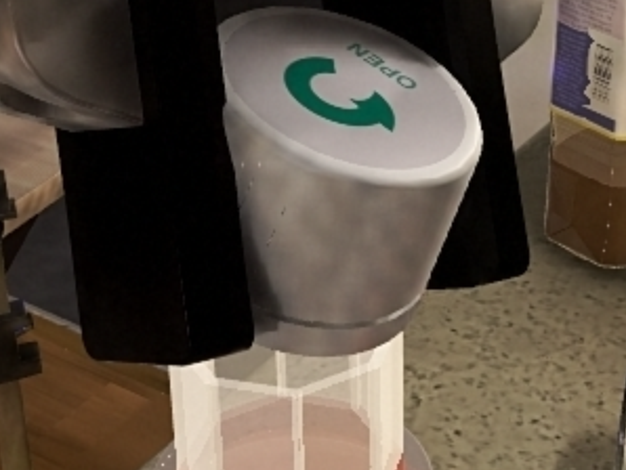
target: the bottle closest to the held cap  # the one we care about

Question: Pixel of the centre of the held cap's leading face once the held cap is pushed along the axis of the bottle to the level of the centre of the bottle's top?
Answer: [284, 325]
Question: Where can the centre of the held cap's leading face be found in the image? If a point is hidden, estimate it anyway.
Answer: [282, 254]
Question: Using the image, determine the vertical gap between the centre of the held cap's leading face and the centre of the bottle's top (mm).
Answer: 9.4 mm
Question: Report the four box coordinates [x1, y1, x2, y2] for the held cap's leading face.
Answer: [138, 162, 418, 358]
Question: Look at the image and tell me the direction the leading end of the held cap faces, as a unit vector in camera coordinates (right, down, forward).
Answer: [-0.34, 0.80, 0.50]
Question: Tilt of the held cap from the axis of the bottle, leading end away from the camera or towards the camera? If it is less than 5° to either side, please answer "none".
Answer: Away
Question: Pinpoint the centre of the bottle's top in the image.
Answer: [284, 324]
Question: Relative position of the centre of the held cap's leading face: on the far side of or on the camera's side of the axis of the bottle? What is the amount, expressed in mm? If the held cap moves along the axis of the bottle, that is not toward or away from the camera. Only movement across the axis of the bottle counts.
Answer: Camera's side, 0.2 mm
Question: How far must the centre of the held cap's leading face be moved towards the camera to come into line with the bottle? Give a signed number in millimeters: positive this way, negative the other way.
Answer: -0.2
